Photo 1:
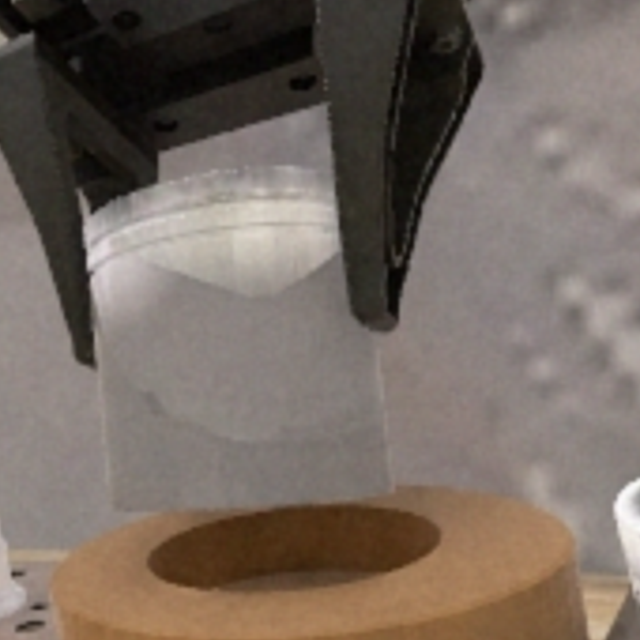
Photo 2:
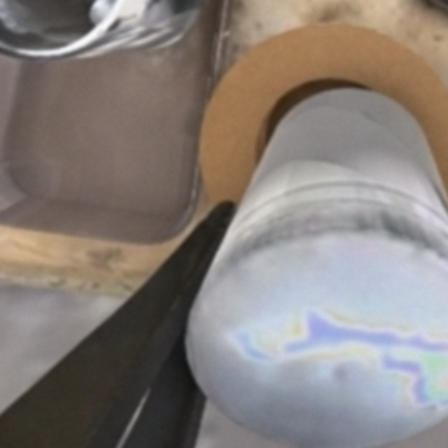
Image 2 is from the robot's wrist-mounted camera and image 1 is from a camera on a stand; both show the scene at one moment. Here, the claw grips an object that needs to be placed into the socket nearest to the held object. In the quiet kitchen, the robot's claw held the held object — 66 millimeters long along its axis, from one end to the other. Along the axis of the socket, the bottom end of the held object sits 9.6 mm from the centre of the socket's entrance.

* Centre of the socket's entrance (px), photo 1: (287, 543)
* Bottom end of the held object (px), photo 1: (246, 500)
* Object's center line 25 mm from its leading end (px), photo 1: (234, 384)
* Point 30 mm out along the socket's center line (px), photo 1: (263, 403)
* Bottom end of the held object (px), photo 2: (349, 164)
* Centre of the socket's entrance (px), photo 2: (331, 155)
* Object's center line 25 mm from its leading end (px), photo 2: (348, 216)
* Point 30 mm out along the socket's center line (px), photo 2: (325, 195)
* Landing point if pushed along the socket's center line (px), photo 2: (349, 154)
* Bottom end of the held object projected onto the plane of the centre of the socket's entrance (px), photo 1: (254, 544)

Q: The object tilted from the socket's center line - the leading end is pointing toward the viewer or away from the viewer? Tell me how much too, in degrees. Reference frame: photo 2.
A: Toward, 11.3°

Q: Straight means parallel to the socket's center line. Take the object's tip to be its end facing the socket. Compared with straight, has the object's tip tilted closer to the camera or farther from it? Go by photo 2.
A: Closer to the camera.

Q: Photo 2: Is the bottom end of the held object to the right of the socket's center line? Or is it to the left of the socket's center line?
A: Right

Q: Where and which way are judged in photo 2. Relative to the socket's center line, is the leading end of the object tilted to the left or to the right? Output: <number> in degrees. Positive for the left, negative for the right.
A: +1.4

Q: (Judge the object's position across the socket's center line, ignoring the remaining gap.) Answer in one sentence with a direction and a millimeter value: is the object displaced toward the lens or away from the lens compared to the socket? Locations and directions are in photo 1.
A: It is displaced 1.6 mm away from the lens.
